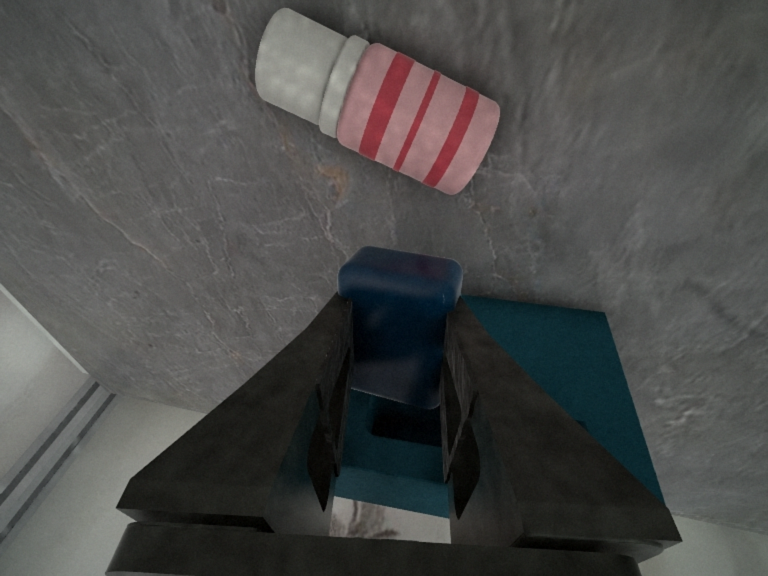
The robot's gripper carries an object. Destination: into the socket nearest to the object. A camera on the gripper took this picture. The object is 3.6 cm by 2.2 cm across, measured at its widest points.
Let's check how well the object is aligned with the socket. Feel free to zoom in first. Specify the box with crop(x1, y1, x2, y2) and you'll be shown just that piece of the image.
crop(240, 220, 550, 530)
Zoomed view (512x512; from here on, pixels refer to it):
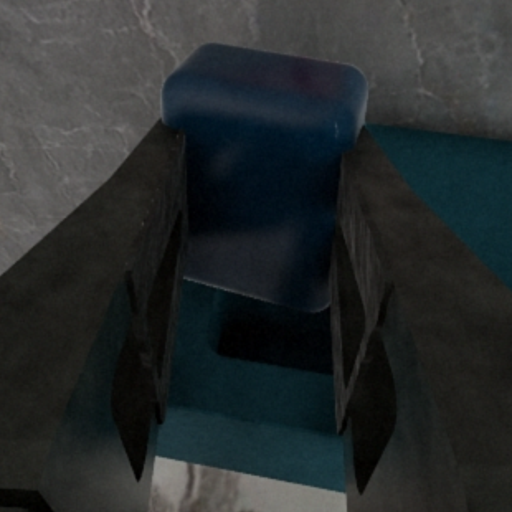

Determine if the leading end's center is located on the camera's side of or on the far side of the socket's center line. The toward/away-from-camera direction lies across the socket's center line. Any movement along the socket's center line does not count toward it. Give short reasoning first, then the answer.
Leading end at (258, 268), socket at (288, 319)
Gap along the axis ≈ 17.3 mm
Pushed straight in, it lands at (256, 307)
Its miss has a component of 8.5 px away from the camera
Scale that way ≈ 3.89 px/mm
Offset = 8.5 / 3.89 = 2.2 mm
Answer: Far side

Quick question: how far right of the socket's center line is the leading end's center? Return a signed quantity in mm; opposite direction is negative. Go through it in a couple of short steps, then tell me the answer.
Leading end at (258, 268), socket at (288, 319)
Gap along the axis ≈ 17.3 mm
Pushed straight in, it lands at (256, 307)
Its miss has a component of 33.3 px left
Scale that way ≈ 4.2 px/mm
Offset = 33.3 / 4.2 = 7.9 mm
Answer: -7.9

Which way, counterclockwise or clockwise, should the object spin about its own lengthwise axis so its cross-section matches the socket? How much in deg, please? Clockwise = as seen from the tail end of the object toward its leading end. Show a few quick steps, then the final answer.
Across its leading end, its midline runs from (189, 250) to (331, 288)
Matched to the socket, that would run from (185, 259) to (333, 279)
So it's rolled about 9° clockwise
Answer: 9° counterclockwise

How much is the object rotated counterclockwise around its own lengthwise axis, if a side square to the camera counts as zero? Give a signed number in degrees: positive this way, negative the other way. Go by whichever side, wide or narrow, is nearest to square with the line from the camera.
-16

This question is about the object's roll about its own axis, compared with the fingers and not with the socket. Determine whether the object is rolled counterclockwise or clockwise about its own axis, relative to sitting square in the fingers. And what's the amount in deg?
16° clockwise

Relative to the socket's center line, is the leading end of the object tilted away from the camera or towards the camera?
Towards

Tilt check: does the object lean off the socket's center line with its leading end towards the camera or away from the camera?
Towards
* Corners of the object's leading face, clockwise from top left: (204, 224), (340, 258), (322, 321), (171, 280)
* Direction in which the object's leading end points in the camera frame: [-0.01, 0.86, 0.51]
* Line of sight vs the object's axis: 45°
